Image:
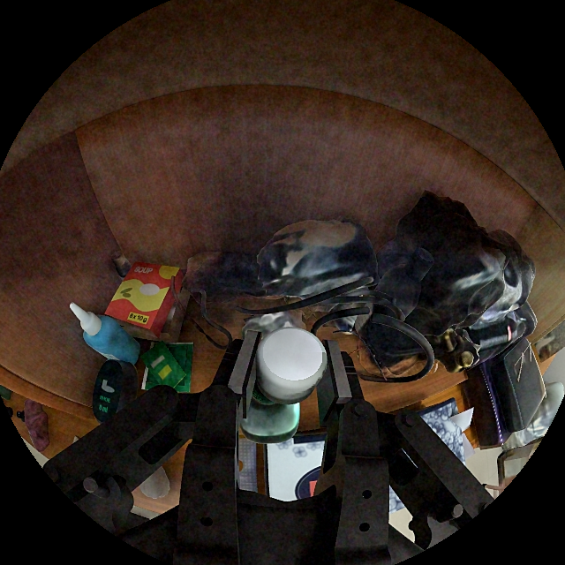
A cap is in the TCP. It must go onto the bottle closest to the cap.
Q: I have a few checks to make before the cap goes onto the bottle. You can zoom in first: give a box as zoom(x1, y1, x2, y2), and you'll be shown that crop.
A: zoom(240, 320, 370, 450)
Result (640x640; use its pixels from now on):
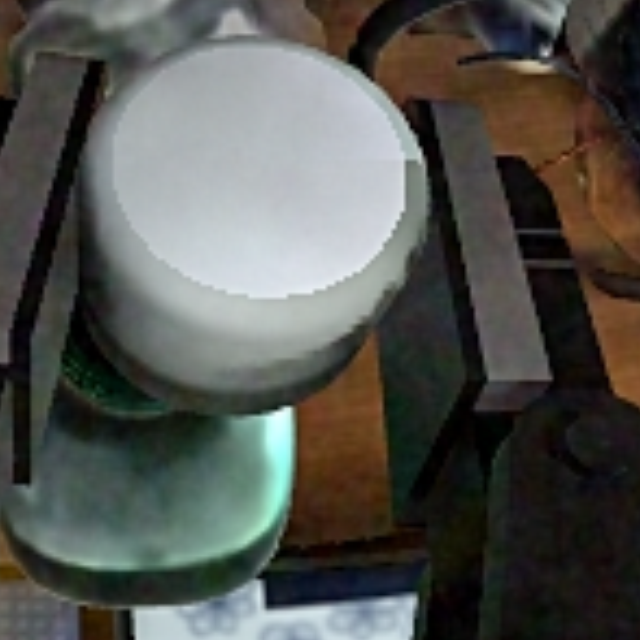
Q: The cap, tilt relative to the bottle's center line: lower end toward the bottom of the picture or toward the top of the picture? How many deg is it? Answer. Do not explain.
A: Down, 10°
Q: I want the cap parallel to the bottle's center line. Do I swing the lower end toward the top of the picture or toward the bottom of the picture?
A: Up
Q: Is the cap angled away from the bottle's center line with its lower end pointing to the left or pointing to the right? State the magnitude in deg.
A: Left, 2°
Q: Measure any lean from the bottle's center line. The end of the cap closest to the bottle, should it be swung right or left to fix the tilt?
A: It should be swung right.
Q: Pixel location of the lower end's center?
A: [228, 277]
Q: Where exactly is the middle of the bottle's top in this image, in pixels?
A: [139, 295]
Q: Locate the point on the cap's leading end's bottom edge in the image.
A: [232, 417]
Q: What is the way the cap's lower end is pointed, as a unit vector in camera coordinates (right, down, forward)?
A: [-0.10, 0.76, 0.64]
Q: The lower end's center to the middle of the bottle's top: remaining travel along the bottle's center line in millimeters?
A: Hard to tell when looking along the axis: about 0 to 13 mm. A side view would help.
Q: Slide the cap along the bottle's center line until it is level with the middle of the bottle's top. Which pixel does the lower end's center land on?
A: [221, 294]
